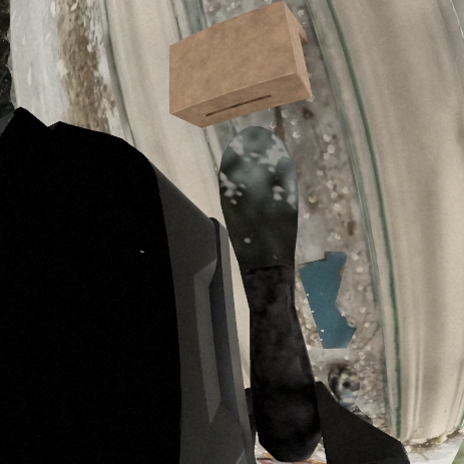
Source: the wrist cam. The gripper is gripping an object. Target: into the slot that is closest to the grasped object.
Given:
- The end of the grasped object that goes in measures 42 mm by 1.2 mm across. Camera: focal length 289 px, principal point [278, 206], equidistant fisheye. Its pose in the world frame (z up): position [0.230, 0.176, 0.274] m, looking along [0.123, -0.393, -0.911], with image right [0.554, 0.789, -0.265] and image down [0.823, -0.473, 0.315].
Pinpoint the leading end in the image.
[251, 126]
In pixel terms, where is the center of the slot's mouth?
[235, 105]
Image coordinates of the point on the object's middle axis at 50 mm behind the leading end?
[259, 208]
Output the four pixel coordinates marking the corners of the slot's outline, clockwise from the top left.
[202, 115], [270, 94], [272, 96], [205, 117]
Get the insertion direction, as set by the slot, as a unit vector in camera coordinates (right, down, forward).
[-0.14, -0.99, 0.07]
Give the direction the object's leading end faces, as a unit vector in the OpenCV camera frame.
[-0.12, -0.95, 0.30]
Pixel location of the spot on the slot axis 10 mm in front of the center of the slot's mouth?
[237, 121]
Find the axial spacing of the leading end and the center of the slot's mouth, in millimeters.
12.7 mm
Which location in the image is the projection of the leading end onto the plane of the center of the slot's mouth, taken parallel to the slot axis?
[249, 106]
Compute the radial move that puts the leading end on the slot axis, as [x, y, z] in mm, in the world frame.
[-3.9, -4.9, 5.4]
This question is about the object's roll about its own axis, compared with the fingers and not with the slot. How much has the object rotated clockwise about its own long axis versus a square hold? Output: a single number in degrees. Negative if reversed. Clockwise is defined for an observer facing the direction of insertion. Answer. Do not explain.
0.8
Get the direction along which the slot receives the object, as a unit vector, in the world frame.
[-0.88, 0.33, -0.34]
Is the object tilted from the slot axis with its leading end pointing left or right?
Right
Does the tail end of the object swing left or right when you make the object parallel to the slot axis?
Right
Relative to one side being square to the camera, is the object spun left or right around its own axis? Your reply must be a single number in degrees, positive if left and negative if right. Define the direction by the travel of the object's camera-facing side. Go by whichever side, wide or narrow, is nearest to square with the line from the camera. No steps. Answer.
7.7
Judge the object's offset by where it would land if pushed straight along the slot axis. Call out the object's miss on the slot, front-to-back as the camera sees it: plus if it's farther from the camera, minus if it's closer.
+2.9 mm
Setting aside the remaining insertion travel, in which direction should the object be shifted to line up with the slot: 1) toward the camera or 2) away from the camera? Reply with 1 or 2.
1
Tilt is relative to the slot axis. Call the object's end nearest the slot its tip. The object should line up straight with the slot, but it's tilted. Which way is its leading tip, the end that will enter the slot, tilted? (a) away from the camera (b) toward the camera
a
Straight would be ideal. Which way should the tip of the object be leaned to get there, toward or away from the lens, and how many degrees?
Toward the lens, 13.4°
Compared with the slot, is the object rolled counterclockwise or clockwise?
Clockwise
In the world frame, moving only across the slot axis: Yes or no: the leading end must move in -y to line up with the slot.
Yes
